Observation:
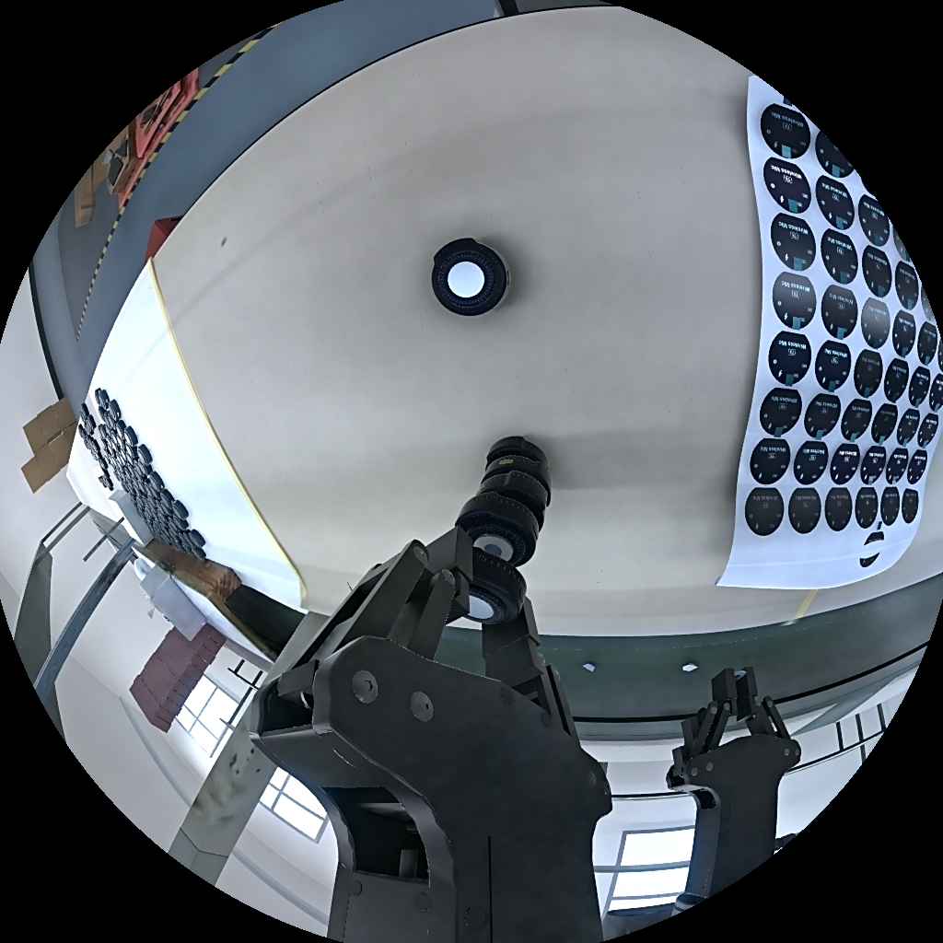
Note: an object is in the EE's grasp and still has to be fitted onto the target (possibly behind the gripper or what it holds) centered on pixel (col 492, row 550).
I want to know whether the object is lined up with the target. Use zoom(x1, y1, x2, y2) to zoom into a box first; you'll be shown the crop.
zoom(410, 500, 560, 650)
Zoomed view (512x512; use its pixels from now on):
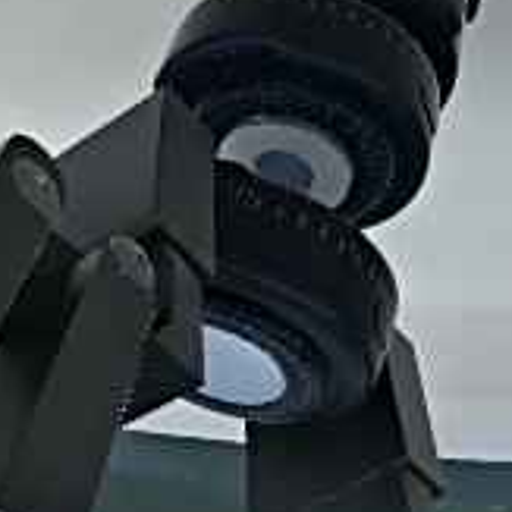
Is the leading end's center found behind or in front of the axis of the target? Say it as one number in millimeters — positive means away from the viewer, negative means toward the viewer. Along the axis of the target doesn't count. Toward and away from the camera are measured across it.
+1.6
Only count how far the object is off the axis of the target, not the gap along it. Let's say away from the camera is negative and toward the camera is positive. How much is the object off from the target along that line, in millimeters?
-1.6 mm
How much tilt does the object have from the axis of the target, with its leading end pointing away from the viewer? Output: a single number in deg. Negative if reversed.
-4
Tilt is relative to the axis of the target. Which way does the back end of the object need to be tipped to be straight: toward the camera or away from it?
The back end needs to be tipped toward the camera.
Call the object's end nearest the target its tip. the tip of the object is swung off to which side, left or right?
right
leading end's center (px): [252, 260]
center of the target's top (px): [282, 173]
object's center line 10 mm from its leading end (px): [217, 341]
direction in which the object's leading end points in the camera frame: [0.35, -0.58, 0.74]
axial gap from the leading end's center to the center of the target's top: 10.7 mm
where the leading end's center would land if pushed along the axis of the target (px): [277, 182]
